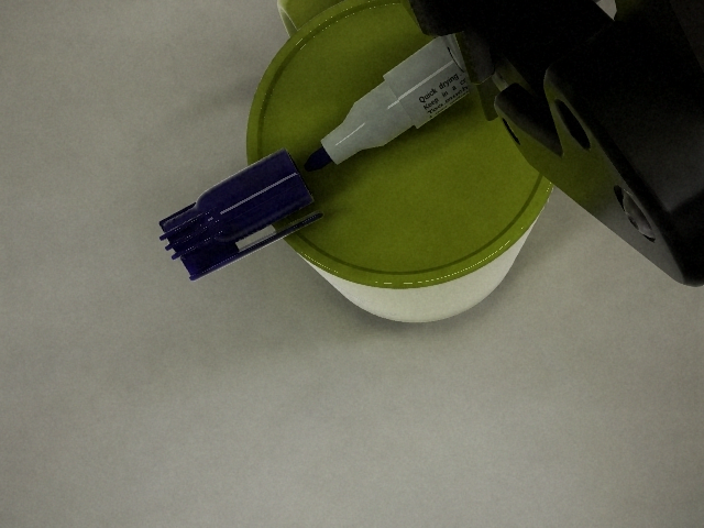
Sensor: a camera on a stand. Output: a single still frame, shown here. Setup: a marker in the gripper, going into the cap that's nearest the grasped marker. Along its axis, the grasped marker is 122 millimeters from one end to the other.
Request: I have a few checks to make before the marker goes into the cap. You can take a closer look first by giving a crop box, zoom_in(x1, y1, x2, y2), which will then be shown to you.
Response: zoom_in(260, 80, 400, 220)
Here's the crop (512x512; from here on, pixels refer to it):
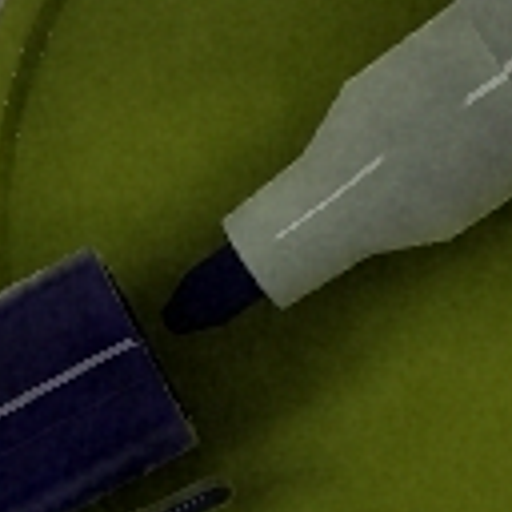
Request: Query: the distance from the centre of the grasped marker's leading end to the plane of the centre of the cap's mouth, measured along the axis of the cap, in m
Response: 0.0017 m
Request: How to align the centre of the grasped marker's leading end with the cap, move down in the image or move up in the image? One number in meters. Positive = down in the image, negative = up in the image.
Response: 0.0004
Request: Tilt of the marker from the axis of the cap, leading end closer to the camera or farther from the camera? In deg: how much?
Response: Farther, 8.4 deg
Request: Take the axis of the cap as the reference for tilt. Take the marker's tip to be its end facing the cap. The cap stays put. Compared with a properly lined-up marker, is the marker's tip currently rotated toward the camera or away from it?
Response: The tip is rotated 8.4° away from the camera.
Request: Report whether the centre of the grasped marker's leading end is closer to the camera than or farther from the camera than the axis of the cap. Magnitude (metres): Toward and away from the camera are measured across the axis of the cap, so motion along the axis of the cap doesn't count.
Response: Unclear from this view: somewhere between 0.0180 m closer and 0.0120 m farther. I'd look again from closer, or from another side.
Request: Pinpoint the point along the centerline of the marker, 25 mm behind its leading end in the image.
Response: (466, 113)
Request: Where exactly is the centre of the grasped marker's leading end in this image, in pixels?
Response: (164, 327)
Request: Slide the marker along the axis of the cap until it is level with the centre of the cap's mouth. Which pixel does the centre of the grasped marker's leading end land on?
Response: (143, 338)
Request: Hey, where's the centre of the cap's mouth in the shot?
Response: (146, 343)
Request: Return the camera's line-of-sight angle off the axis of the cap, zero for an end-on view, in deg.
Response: 87.8 deg
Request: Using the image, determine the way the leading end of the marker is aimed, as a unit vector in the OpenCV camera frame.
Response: [-0.82, 0.54, 0.19]
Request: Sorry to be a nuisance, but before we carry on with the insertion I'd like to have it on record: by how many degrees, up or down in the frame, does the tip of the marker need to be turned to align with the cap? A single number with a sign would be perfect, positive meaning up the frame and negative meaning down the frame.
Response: +6.6°
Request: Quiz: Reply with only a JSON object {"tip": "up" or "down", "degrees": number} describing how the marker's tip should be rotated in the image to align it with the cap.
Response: {"tip": "up", "degrees": 6.6}
